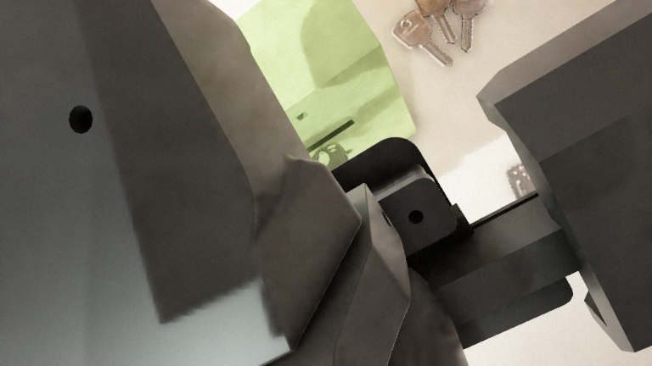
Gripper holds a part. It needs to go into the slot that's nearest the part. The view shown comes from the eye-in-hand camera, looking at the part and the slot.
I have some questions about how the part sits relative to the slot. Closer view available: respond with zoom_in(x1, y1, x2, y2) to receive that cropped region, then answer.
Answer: zoom_in(230, 70, 390, 230)
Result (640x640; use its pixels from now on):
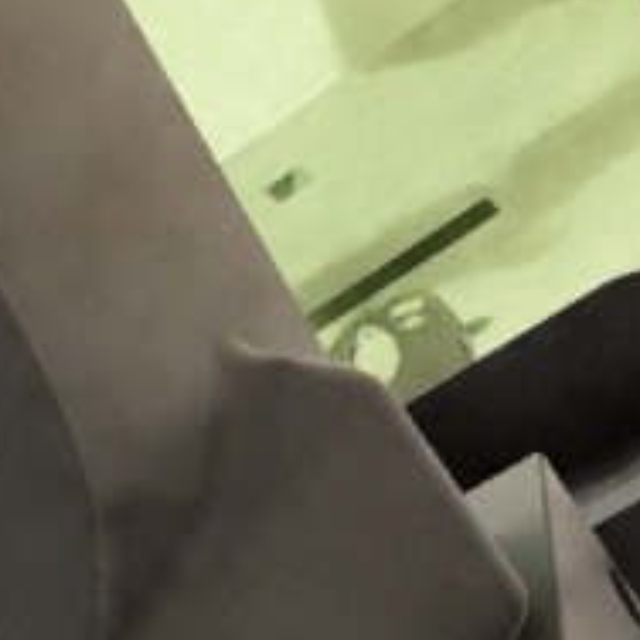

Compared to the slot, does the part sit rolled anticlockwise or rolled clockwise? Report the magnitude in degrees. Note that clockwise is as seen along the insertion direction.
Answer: anticlockwise, 15 degrees

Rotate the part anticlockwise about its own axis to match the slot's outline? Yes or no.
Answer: no

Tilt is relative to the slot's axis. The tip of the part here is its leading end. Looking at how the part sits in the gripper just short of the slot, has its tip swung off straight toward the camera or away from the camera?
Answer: Its tip has swung 2° away from the camera.

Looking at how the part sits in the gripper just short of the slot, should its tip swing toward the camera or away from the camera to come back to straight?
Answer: Its tip should swing 2° toward the camera.

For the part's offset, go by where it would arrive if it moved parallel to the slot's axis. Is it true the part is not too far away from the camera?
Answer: Yes

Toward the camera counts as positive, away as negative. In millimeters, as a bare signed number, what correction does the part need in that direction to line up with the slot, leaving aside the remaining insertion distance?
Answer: -5.0
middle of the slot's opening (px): [395, 269]
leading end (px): [353, 321]
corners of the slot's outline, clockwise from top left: [290, 326], [487, 196], [501, 211], [309, 337]
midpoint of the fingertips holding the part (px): [434, 524]
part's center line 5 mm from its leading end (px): [371, 357]
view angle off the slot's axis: 68 degrees
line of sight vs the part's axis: 67 degrees
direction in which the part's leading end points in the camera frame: [-0.42, -0.85, 0.31]
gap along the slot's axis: 5.0 mm
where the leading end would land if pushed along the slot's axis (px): [333, 285]
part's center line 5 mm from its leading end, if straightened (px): [373, 357]
